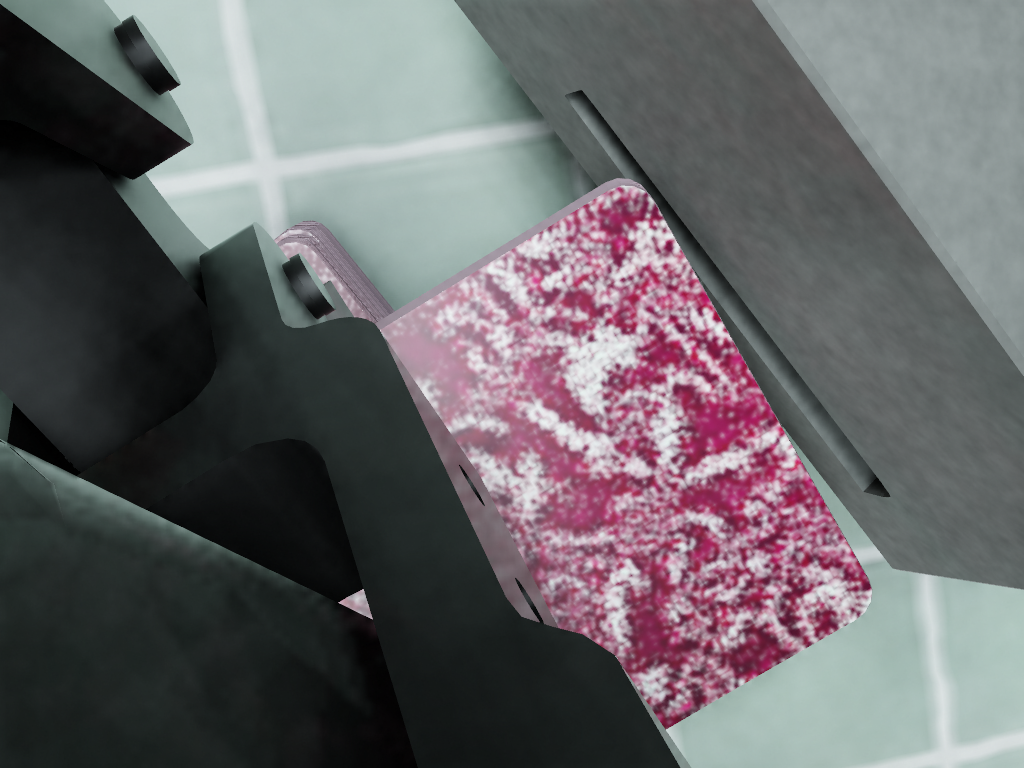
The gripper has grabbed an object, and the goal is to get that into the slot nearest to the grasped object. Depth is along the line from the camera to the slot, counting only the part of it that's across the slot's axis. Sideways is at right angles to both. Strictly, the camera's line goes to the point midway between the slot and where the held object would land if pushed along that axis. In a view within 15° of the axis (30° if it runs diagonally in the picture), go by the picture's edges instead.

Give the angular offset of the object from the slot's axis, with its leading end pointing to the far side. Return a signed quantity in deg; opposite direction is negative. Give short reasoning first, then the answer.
If it were straight, the object would be seen about 65° from end-on
It's seen about 79° from end-on
Its back end leans 79 - 65 = 14° to the far side, so its leading end points to the near side
Answer: -14

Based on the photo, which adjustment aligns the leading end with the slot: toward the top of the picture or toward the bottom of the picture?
Up

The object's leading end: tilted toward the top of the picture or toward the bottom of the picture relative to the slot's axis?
Down

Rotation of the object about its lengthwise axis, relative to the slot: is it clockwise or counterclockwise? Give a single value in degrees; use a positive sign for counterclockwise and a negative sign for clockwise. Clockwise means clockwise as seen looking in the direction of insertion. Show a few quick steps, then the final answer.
Across its leading end, its midline runs from (640, 174) to (876, 589)
Matched to the slot, that would run from (638, 174) to (880, 592)
So it's rolled about 2° clockwise
Answer: -2
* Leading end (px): (763, 389)
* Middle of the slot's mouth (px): (729, 301)
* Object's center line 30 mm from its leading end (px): (537, 528)
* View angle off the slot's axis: 63°
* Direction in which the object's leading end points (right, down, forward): [0.85, -0.52, 0.00]
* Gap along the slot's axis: 4.9 mm
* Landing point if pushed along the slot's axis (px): (791, 362)
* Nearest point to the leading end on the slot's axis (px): (701, 327)
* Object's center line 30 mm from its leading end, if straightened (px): (576, 571)
